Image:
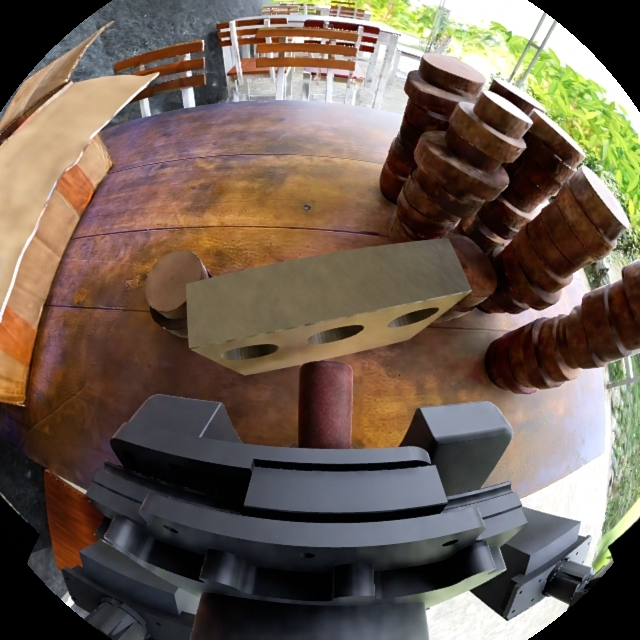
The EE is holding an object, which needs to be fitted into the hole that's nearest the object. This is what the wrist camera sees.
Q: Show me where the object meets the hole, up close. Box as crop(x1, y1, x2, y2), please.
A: crop(260, 290, 430, 460)
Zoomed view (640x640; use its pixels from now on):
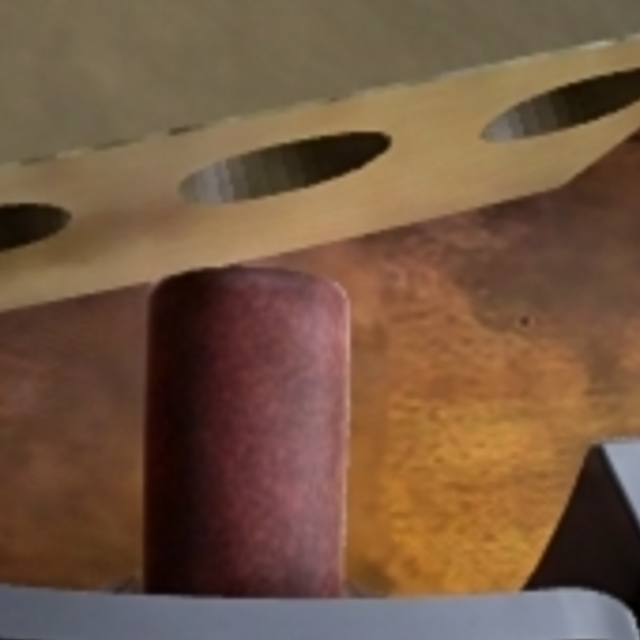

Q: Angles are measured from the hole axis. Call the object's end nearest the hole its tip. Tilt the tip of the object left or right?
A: Left

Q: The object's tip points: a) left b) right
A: b

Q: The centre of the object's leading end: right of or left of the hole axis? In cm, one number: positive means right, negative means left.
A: -0.9

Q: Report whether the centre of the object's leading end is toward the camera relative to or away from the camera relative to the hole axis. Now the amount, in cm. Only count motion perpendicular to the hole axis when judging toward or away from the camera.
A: Can't tell exactly from this view: somewhere between 0.5 cm away and 1.6 cm away. A closer look or another angle would help.
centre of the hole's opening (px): (284, 170)
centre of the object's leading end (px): (248, 276)
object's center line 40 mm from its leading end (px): (242, 525)
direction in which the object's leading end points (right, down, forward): [0.02, -0.95, 0.31]
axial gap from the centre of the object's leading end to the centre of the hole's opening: 1.4 cm
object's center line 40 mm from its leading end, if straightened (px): (304, 519)
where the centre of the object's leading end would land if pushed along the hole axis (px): (229, 194)
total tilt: 14°
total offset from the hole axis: 1.2 cm
